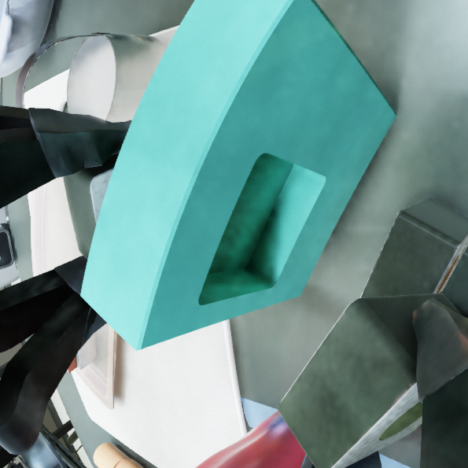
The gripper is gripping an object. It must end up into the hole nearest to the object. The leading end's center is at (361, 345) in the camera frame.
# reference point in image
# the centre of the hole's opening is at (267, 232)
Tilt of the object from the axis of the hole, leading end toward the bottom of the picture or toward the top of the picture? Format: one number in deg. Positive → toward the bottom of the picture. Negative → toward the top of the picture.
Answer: -18
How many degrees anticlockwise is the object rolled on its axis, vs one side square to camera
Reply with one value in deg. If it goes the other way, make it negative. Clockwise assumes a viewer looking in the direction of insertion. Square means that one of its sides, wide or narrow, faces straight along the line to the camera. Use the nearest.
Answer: 36
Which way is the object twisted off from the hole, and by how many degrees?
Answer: Counterclockwise, 9°
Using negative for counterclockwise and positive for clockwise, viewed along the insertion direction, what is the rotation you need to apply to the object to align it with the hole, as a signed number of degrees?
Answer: +9°
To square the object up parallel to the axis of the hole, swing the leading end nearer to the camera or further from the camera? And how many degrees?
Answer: 17° nearer
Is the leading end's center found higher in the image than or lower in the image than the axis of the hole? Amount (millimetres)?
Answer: 11.8 mm lower
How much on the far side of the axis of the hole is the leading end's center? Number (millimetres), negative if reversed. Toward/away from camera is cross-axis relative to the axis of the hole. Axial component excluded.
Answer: -1.4
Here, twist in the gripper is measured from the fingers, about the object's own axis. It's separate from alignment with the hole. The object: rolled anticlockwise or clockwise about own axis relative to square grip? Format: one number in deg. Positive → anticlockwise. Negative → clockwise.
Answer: -1
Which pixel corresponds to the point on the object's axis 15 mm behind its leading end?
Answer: (398, 393)
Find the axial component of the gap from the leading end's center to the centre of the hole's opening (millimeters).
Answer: 37.8
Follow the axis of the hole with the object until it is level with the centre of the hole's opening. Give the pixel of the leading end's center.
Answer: (242, 269)
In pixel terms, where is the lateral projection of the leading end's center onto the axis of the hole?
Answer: (387, 304)
